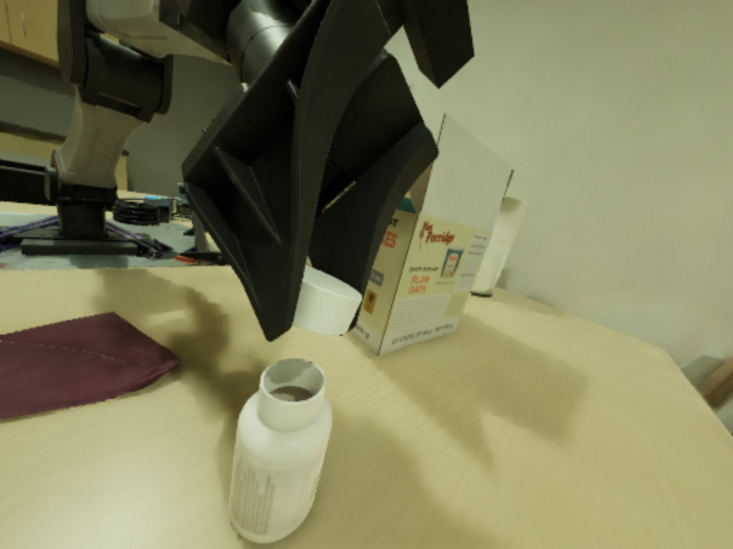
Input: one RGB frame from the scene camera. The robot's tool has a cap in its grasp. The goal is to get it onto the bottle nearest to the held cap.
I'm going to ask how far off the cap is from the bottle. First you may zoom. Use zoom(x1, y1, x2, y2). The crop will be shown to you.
zoom(210, 230, 410, 430)
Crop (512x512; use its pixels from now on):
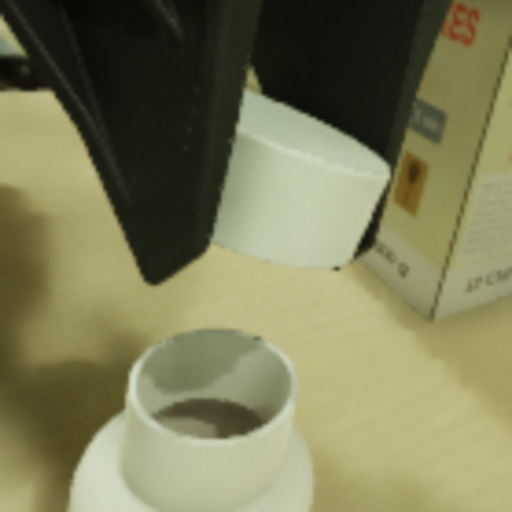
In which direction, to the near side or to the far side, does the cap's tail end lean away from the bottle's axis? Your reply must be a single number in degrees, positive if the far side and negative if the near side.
9
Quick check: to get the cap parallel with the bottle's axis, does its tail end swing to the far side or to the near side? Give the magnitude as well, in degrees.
near side, 9°
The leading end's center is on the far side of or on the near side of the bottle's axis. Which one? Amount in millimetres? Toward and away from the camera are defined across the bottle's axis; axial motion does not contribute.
0 mm
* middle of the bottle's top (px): (217,379)
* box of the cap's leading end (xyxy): [127, 158, 352, 270]
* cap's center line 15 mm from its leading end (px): (277,138)
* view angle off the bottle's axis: 49°
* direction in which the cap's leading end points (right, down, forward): [-0.42, 0.90, 0.07]
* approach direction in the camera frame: [-0.23, 0.94, 0.27]
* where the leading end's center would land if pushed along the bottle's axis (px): (215,379)
